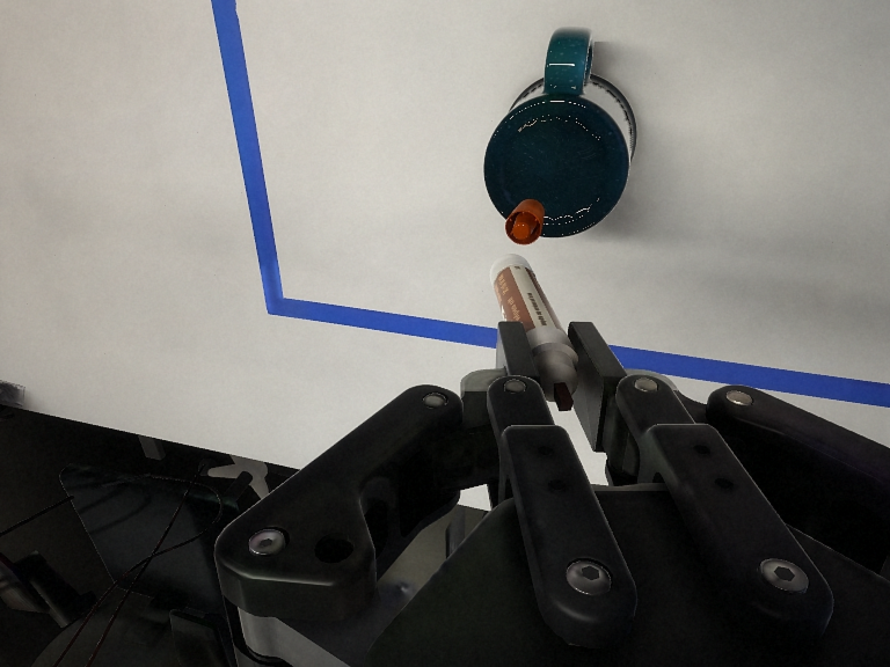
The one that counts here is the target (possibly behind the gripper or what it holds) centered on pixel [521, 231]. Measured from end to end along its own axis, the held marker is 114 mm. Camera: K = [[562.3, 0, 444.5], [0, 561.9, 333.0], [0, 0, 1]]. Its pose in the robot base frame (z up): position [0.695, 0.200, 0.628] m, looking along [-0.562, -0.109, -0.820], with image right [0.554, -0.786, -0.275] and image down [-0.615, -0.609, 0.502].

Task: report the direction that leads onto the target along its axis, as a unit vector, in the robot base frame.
[0.00, 0.00, -1.00]

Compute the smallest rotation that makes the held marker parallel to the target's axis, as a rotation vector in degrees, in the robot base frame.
[-9, -17, 0]

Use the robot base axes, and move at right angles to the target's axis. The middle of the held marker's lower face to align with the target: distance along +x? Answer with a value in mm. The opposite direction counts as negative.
+3

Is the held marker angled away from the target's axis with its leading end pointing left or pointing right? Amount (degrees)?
13° left

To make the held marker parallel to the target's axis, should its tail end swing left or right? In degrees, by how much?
13° left

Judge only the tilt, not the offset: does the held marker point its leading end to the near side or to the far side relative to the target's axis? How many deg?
14° to the far side

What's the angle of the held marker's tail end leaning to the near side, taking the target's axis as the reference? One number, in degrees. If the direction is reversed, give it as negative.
+14

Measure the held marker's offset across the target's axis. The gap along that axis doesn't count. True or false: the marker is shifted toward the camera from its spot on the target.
False

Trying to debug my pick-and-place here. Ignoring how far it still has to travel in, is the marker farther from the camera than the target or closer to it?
Farther

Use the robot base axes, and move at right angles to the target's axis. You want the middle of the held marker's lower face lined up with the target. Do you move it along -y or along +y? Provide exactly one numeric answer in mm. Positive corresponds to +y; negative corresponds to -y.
+4
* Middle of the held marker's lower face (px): [510, 273]
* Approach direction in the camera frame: [0.28, -0.50, 0.82]
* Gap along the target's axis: 37 mm
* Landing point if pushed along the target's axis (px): [524, 241]
